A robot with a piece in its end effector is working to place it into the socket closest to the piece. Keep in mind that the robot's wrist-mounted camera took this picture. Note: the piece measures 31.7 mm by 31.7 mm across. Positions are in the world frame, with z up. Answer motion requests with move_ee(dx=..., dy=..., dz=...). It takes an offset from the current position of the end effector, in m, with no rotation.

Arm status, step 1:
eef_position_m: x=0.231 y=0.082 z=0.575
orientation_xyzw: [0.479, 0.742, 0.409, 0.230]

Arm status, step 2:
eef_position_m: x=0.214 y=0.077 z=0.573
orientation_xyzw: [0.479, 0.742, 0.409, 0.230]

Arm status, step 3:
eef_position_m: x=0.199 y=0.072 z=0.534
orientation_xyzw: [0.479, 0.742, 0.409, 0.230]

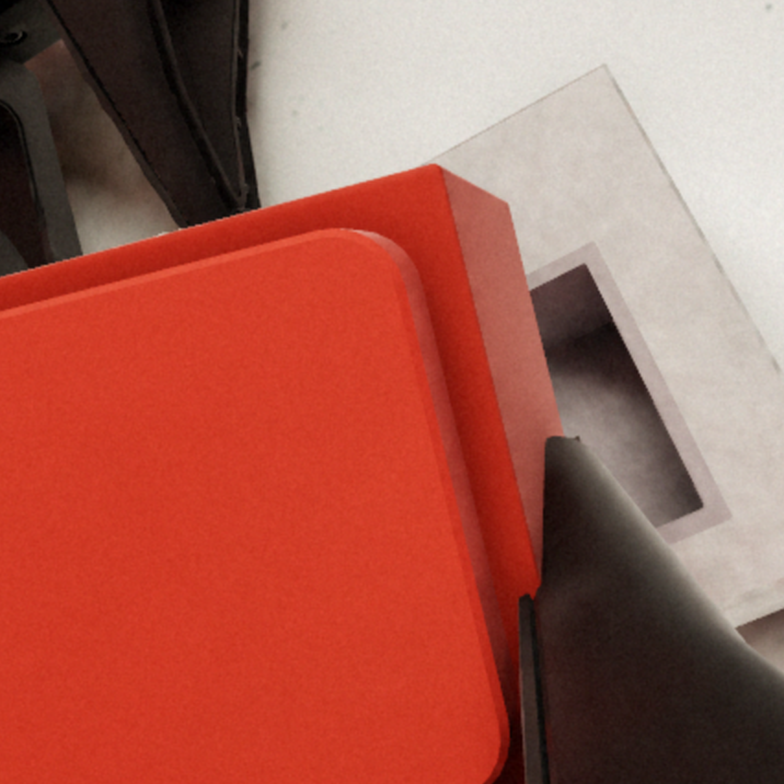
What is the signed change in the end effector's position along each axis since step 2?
x=-0.015 y=-0.005 z=-0.039
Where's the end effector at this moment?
x=0.199 y=0.072 z=0.534
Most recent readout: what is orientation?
[0.479, 0.742, 0.409, 0.230]
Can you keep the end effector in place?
move_ee(dx=0.000, dy=0.000, dz=0.000)
